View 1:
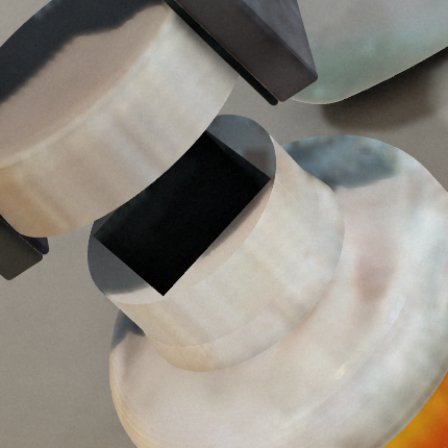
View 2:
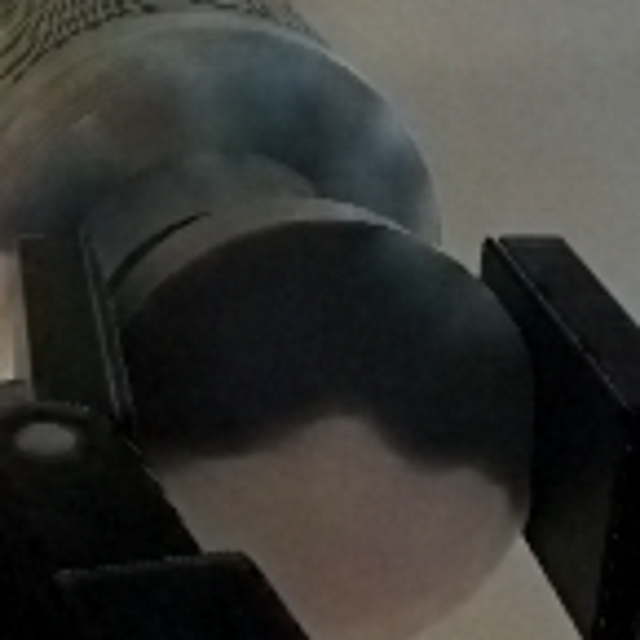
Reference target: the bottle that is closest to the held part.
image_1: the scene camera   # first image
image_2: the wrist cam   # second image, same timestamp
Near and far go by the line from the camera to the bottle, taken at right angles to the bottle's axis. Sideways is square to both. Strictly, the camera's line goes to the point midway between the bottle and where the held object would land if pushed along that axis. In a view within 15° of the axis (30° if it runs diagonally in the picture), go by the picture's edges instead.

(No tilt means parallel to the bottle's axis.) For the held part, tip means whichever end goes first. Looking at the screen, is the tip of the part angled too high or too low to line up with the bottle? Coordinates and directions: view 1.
Too low
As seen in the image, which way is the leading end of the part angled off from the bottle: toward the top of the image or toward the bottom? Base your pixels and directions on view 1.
bottom
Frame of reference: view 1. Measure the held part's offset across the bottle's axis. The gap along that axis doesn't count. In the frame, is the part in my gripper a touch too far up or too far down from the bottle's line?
up
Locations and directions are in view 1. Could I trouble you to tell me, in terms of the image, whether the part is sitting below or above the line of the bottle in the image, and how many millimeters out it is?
Above, 2.4 mm
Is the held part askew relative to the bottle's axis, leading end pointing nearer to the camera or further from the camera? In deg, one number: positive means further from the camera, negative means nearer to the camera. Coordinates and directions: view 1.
-11.2
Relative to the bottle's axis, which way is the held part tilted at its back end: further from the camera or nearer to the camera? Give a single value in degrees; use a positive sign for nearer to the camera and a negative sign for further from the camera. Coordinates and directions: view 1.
-11.2
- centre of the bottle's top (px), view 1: (180, 207)
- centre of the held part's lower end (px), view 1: (124, 126)
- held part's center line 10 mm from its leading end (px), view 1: (76, 72)
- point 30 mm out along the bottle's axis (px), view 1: (44, 73)
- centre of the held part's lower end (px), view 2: (289, 405)
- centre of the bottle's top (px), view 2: (235, 350)
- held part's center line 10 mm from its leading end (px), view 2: (312, 435)
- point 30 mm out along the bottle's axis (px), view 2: (301, 498)
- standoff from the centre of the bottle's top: 15.3 mm
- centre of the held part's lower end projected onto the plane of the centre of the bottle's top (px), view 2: (256, 337)
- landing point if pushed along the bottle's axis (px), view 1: (191, 193)
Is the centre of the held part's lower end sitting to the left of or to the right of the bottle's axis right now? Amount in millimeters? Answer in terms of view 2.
2.4 mm right
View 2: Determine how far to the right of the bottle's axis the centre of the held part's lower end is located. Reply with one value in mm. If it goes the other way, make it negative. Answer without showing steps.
2.4
